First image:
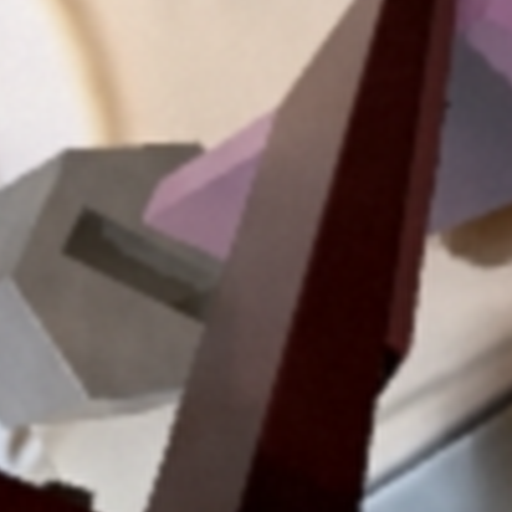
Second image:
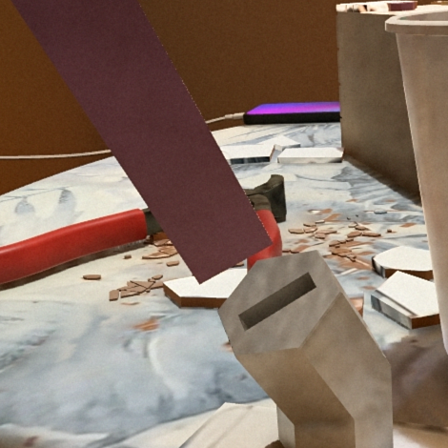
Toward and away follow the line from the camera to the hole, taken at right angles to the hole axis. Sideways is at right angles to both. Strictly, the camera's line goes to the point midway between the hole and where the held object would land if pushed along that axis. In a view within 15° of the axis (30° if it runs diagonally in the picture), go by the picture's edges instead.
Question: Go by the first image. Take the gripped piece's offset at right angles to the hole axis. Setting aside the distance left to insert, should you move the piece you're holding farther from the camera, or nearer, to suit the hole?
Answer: Nearer
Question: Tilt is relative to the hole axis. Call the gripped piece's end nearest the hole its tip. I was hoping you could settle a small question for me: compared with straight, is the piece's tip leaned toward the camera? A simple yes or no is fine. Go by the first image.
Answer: No
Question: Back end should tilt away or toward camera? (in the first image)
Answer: away
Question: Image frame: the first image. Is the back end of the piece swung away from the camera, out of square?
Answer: No
